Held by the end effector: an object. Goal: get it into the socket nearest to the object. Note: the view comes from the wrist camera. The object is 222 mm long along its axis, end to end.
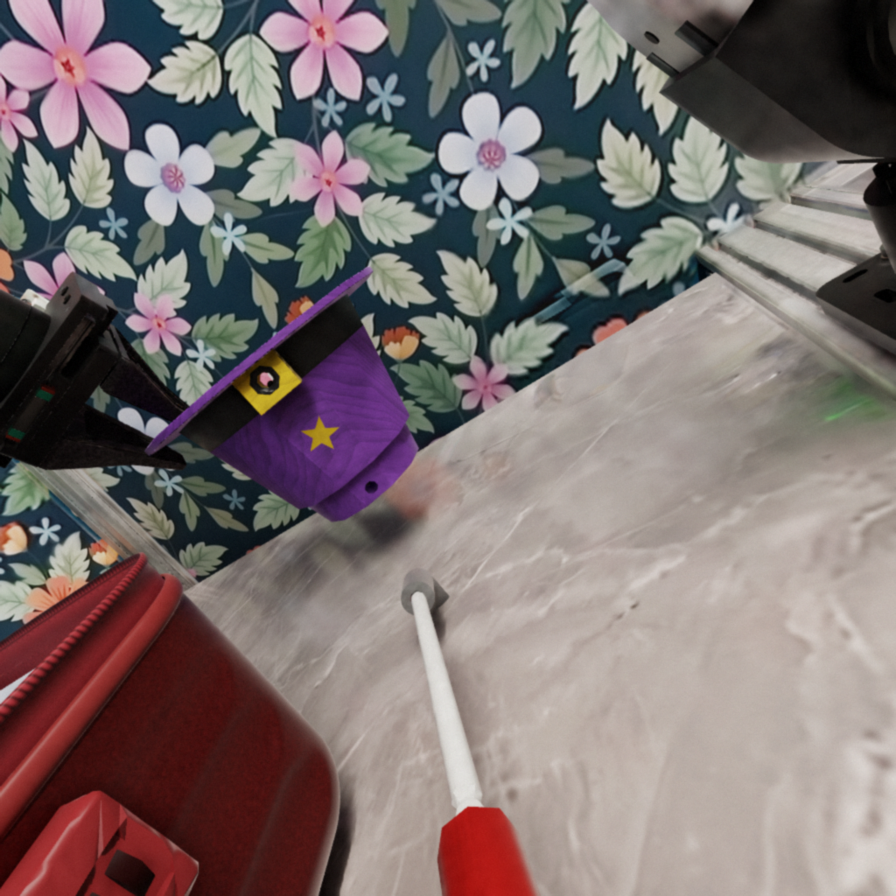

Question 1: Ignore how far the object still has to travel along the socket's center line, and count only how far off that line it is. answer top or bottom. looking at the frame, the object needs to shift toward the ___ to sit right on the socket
bottom

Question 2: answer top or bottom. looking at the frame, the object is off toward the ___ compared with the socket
top

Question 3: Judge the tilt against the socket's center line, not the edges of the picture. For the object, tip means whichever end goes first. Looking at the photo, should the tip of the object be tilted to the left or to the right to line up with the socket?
To the right.

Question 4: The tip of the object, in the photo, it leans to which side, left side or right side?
left

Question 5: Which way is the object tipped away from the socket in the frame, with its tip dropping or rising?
rising
